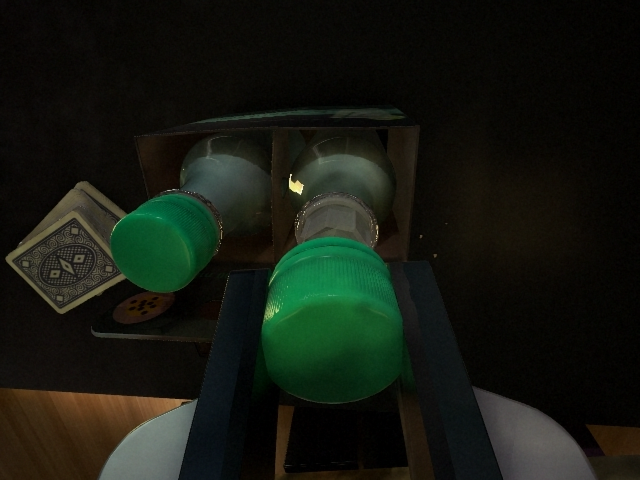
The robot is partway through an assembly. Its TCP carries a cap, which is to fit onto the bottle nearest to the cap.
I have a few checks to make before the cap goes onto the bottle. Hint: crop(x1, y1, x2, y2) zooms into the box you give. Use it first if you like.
crop(170, 110, 450, 390)
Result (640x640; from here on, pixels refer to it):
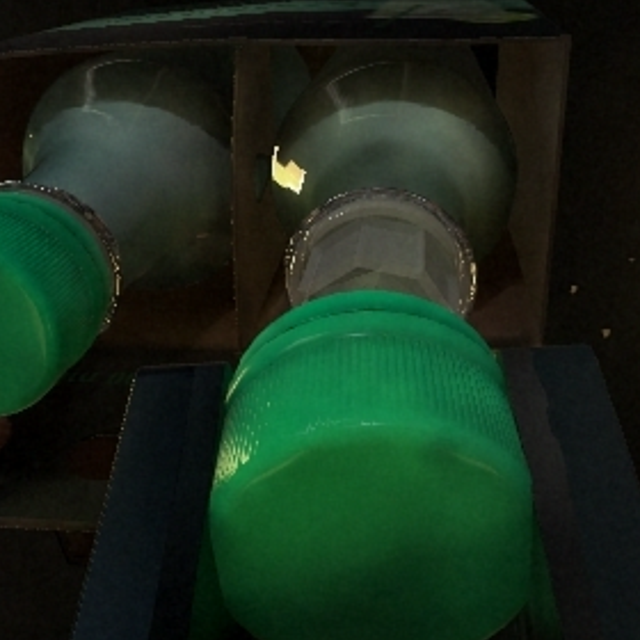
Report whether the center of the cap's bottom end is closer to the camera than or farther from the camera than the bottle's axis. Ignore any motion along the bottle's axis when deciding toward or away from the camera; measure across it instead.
closer
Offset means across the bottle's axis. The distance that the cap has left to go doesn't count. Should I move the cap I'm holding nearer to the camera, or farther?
I should move it farther.
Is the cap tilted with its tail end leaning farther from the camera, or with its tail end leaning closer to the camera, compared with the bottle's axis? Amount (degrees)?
farther, 4°
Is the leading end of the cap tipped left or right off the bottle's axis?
left
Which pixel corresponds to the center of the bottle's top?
x=372, y=336
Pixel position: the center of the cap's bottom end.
x=367, y=409
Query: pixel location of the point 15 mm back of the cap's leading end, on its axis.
x=374, y=532
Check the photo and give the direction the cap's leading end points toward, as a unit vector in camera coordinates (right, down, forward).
[-0.01, -0.49, 0.87]
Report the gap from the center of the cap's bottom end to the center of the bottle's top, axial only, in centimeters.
2.29 cm
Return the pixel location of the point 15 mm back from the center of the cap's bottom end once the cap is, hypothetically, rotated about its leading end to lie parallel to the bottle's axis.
x=354, y=518
